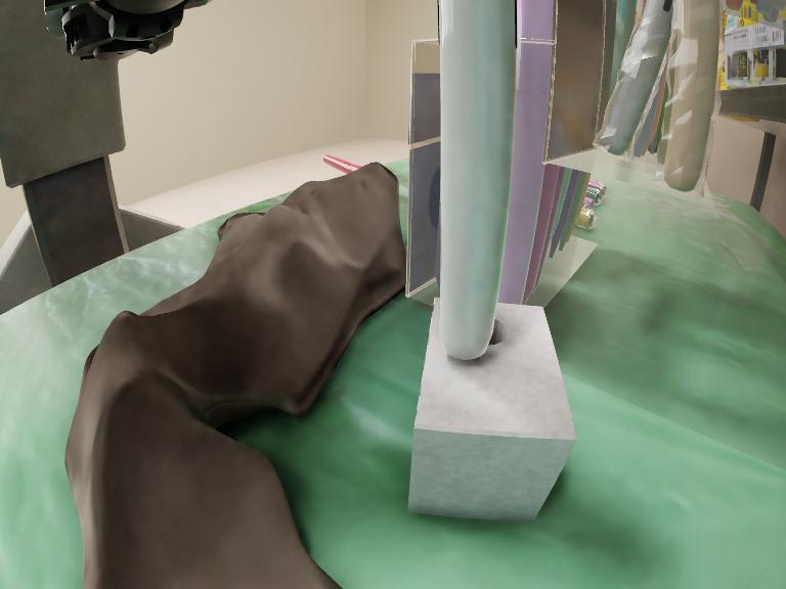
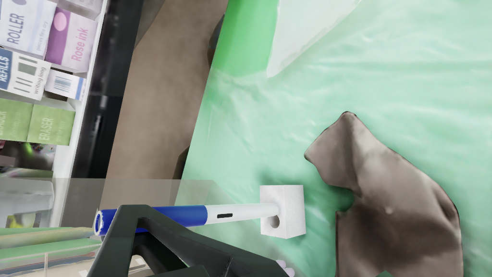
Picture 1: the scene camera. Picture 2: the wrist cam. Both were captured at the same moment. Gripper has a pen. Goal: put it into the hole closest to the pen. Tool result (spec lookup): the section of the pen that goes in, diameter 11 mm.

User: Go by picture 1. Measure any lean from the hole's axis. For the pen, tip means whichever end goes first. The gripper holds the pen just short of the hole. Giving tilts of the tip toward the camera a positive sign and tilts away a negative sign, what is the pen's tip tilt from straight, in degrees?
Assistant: -2°

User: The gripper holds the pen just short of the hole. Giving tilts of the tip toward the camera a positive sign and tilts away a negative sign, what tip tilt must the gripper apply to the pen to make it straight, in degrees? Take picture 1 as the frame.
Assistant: +2°

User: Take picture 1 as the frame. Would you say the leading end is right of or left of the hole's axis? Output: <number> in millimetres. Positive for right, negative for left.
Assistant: -3.2

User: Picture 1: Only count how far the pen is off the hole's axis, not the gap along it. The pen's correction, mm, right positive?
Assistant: 3.2 mm

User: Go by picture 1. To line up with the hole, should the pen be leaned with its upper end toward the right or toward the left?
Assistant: Its upper end should be leaned toward the right.

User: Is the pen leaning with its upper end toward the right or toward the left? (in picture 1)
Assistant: Its upper end is leaning toward the left.

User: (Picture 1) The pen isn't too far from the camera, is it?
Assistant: No, it isn't.

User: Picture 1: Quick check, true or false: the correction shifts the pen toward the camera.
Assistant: False

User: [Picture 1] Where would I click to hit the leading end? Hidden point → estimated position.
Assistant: x=464, y=350

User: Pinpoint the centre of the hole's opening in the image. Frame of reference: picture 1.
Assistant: x=481, y=329

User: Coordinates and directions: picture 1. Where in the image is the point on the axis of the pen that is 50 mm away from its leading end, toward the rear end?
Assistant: x=478, y=96

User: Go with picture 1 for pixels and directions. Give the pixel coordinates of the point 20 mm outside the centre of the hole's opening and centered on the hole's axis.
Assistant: x=493, y=250

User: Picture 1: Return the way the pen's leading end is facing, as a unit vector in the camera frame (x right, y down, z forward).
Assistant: [0.03, 0.85, 0.52]

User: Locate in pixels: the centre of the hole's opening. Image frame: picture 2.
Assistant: x=274, y=221

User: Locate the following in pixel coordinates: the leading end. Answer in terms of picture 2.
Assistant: x=276, y=209

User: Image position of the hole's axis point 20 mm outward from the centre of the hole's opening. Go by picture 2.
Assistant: x=259, y=223

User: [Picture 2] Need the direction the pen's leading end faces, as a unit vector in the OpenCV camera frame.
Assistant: [0.70, 0.17, 0.70]

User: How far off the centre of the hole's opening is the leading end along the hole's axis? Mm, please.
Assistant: 1.4 mm

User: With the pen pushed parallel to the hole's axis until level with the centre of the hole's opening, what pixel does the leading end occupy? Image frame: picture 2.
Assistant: x=277, y=209

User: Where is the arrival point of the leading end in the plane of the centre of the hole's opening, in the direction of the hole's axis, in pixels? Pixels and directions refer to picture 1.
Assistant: x=463, y=355
